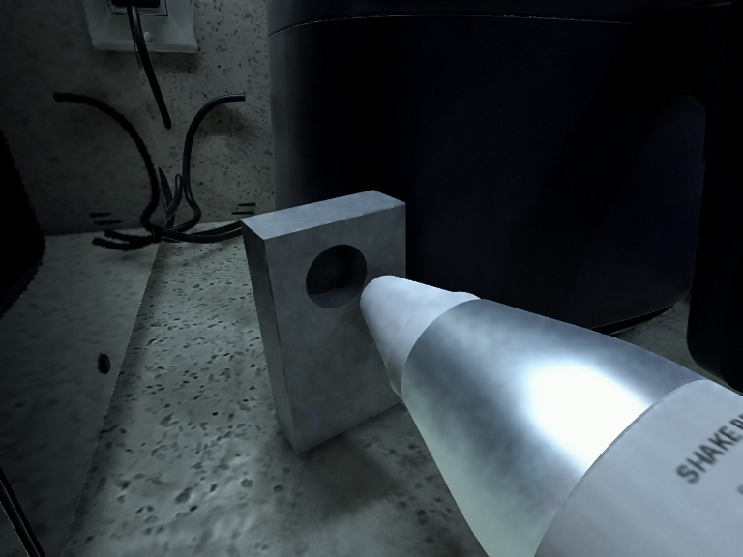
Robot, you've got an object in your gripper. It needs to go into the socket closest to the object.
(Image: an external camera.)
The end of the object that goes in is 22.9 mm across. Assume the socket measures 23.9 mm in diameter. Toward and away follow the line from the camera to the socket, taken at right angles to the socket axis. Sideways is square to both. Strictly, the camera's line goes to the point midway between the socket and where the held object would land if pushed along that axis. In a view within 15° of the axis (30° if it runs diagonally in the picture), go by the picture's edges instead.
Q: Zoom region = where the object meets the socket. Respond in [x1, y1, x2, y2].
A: [260, 157, 660, 557]
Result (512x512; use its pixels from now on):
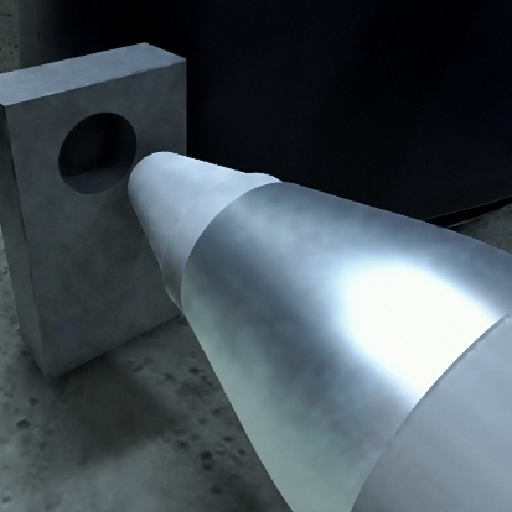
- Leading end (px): [152, 178]
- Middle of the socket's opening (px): [99, 154]
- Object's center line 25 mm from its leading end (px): [203, 220]
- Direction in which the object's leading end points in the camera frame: [-0.48, -0.38, 0.79]
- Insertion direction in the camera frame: [-0.54, -0.37, 0.75]
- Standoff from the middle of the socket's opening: 6 mm
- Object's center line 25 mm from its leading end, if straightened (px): [209, 219]
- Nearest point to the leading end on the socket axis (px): [109, 162]

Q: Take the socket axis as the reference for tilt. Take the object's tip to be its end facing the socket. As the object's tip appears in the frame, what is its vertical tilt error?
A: Tip tilted up

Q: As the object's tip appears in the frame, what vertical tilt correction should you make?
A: Tip tilted down

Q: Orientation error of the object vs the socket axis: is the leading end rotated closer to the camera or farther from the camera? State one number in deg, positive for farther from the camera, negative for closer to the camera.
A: +3

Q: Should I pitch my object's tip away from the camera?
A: No.

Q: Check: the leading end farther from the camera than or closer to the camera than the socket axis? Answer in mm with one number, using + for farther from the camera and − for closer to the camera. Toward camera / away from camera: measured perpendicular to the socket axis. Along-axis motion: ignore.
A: +15
